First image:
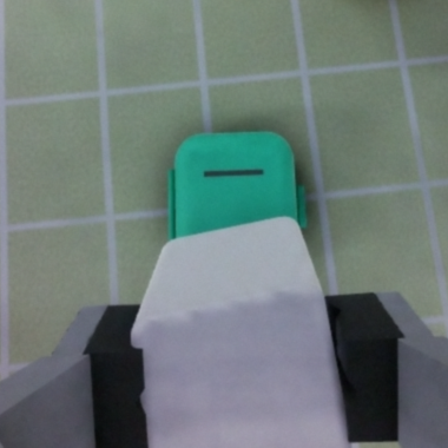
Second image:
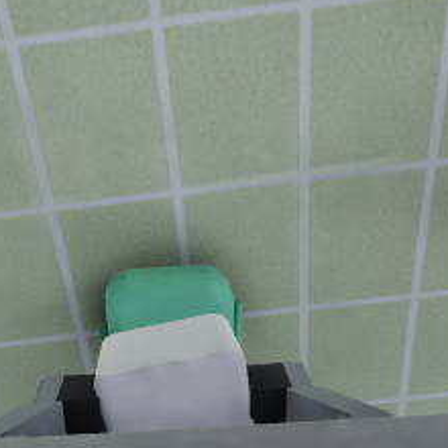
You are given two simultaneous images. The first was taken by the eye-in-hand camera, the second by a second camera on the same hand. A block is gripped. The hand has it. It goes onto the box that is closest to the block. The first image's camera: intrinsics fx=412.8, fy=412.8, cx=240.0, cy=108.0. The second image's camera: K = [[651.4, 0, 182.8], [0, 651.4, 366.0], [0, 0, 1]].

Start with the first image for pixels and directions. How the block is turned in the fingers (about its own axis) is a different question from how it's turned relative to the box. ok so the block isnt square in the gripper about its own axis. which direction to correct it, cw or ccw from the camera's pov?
cw
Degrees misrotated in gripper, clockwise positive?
-9°
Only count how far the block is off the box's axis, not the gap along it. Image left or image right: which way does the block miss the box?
Image right
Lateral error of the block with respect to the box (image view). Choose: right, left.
Right
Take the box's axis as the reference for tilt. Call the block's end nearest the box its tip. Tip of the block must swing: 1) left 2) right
2
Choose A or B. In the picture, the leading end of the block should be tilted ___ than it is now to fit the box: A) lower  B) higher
A
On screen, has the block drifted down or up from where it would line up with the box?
Down
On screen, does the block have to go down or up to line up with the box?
Up
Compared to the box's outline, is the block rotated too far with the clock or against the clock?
against
